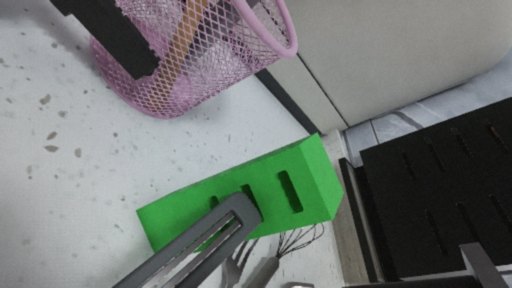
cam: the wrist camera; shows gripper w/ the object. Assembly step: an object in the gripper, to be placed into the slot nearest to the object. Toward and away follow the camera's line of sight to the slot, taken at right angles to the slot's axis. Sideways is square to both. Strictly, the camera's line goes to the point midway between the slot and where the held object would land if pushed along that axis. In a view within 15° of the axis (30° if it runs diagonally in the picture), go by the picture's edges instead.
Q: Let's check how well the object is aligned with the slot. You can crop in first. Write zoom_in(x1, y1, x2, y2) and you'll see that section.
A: zoom_in(130, 128, 290, 288)
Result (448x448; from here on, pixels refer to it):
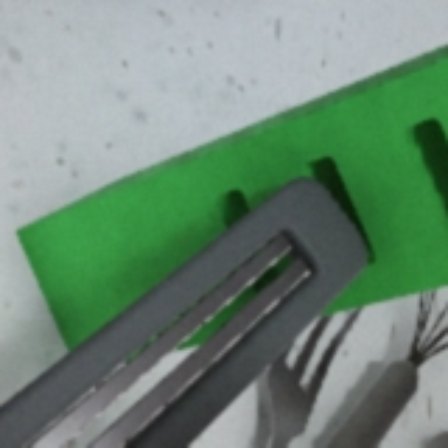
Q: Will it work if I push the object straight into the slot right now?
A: Not yet. Tilt the object's back end 20.0° towards the camera, pivoting on its leading end. Turn it 14.1° clockwise, as seen from its back end. Then push it straight in.
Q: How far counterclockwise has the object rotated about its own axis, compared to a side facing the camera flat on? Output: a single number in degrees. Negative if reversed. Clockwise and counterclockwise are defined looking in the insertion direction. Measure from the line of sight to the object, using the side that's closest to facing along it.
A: -5.5
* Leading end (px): (336, 215)
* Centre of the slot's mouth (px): (339, 213)
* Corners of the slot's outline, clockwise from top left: (300, 165), (331, 154), (378, 262), (346, 271)
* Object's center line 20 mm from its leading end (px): (235, 304)
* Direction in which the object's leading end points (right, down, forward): [0.61, -0.40, 0.68]
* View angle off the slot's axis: 35.4°
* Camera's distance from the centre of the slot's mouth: 11.2 cm
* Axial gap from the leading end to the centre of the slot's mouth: 1.1 mm
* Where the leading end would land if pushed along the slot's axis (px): (340, 212)
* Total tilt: 20.0°
